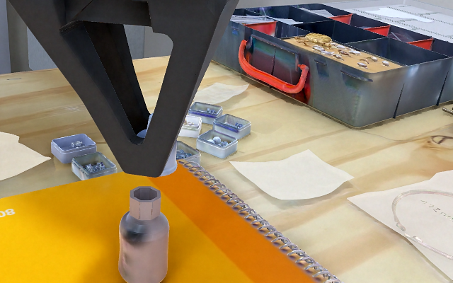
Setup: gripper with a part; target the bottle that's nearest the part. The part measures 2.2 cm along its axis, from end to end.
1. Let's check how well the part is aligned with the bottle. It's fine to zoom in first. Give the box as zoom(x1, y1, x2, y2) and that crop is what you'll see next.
zoom(100, 130, 200, 230)
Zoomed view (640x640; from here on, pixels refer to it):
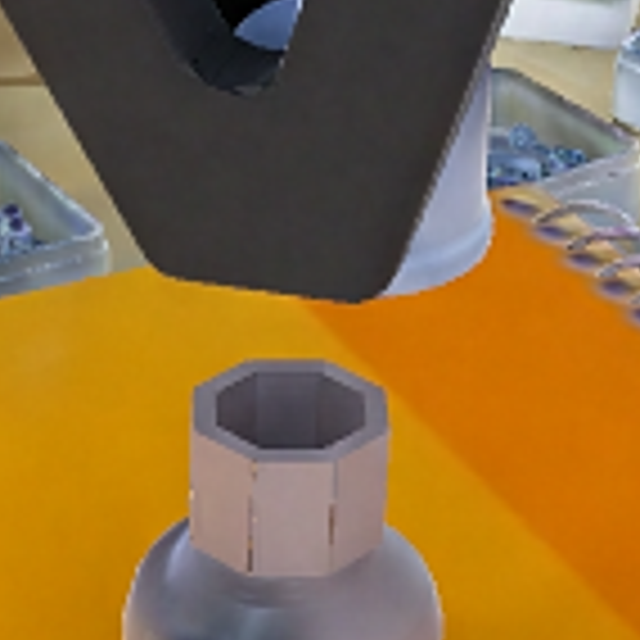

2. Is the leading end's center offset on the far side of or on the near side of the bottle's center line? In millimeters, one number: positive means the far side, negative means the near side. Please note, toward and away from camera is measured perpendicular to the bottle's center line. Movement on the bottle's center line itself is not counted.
0.8

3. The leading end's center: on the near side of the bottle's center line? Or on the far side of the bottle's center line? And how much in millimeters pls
Far side, 0.8 mm

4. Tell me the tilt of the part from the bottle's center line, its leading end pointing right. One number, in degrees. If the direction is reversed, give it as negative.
0.0
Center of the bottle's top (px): (291, 409)
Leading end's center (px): (350, 233)
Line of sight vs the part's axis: 61.3 degrees
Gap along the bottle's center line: 12.1 mm
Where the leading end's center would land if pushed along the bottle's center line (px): (341, 404)
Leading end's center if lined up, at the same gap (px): (299, 237)
